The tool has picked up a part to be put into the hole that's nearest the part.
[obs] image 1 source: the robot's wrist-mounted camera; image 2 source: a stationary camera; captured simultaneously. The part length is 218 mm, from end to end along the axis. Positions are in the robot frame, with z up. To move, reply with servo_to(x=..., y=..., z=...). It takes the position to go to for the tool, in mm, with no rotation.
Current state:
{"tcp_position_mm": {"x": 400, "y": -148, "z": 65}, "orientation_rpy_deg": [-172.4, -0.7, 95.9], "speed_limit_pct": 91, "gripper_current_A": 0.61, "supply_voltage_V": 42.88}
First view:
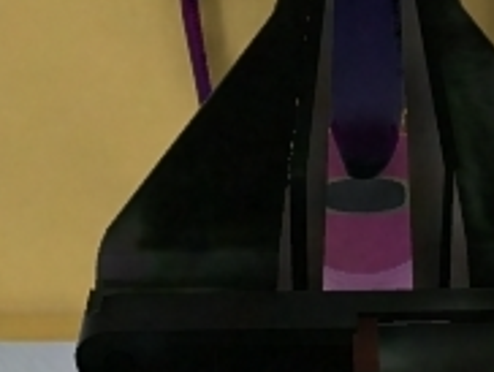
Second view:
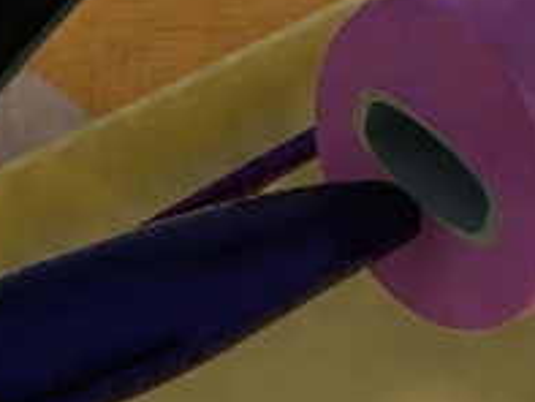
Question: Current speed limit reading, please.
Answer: 91%
